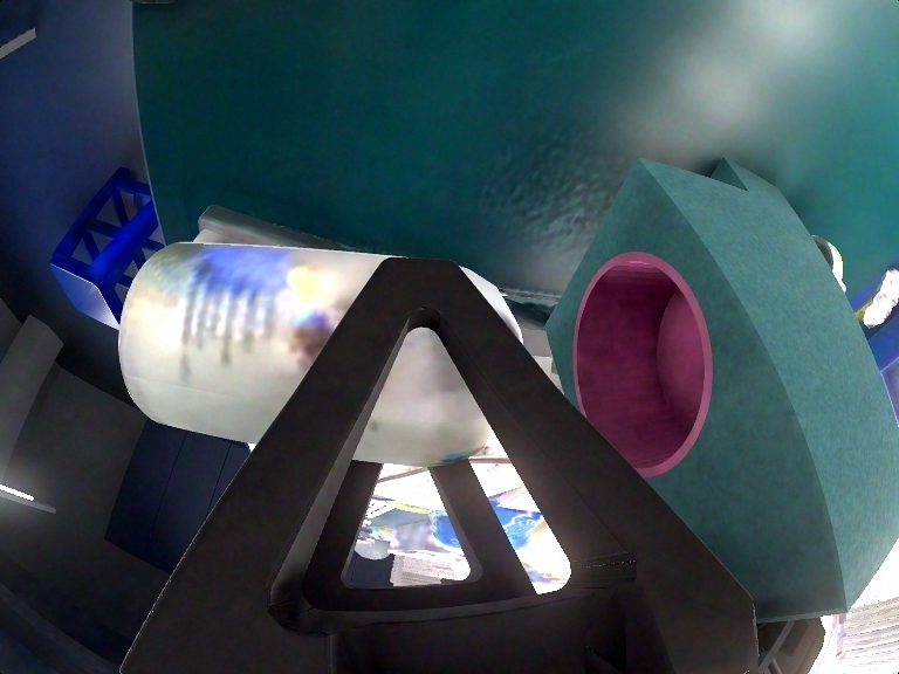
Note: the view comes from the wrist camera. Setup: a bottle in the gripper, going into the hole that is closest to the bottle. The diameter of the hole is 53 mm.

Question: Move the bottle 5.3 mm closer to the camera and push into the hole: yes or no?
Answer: No. Tilt the bottle's back end 9 degrees down in the image and 6 degrees closer to the camera, pivoting on its leading end. Then make that move, and push it straight in.
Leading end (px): [535, 374]
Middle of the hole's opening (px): [627, 365]
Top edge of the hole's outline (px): [616, 264]
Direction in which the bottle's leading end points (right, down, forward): [0.99, 0.11, 0.09]
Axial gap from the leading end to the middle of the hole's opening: 24.1 mm
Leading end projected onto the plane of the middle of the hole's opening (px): [615, 367]
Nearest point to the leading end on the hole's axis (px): [545, 372]
